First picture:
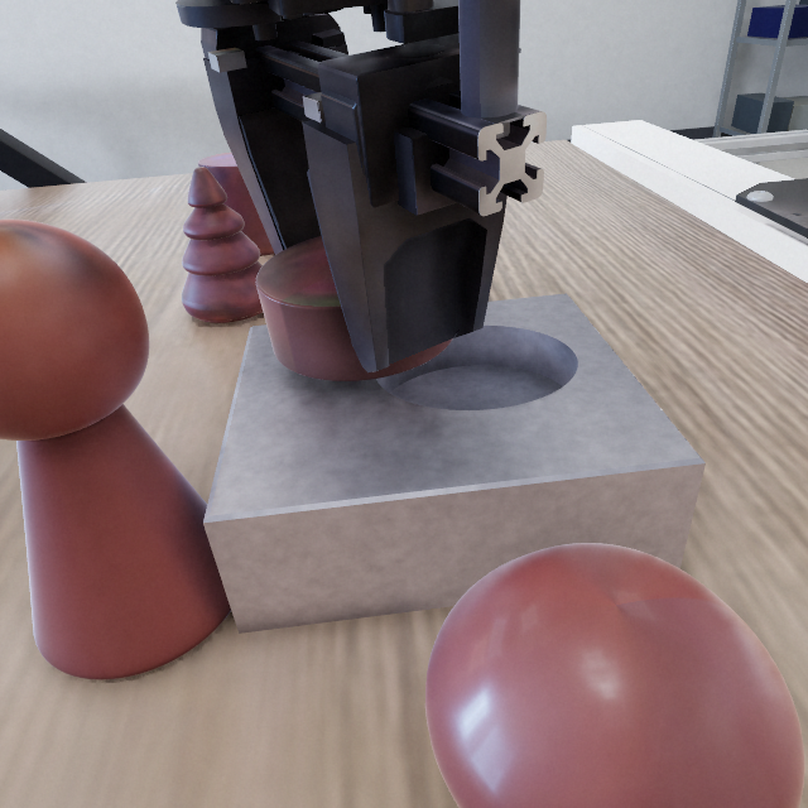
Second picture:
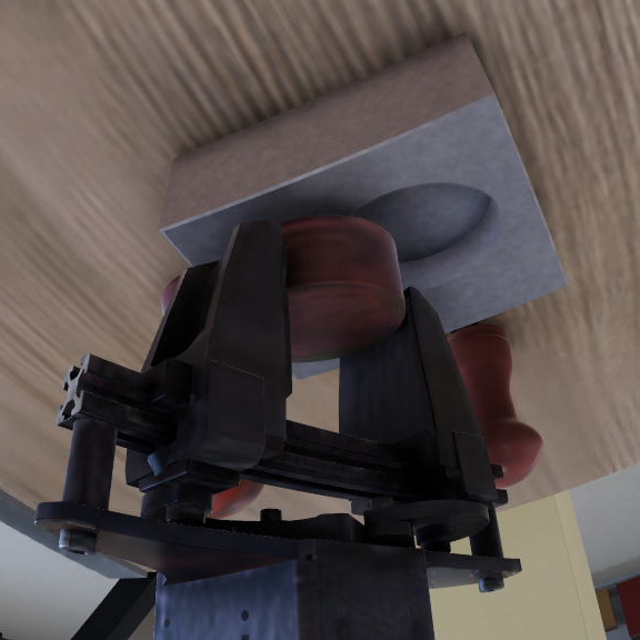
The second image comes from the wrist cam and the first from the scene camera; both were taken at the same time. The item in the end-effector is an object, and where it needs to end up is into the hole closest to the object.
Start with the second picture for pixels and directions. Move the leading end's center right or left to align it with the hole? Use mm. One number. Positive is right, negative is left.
25.0

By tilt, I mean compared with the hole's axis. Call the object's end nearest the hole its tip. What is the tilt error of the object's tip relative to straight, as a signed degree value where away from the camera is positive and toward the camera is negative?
-7°

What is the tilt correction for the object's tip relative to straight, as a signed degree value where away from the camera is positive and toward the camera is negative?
+7°
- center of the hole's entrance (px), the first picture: (475, 363)
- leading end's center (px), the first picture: (364, 337)
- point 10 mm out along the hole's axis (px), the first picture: (474, 321)
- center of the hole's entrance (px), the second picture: (414, 243)
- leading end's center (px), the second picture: (309, 261)
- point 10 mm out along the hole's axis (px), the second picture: (421, 273)
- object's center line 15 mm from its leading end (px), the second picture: (311, 315)
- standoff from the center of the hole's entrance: 3.8 mm
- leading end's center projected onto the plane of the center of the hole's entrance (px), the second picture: (308, 249)
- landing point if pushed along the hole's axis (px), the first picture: (366, 352)
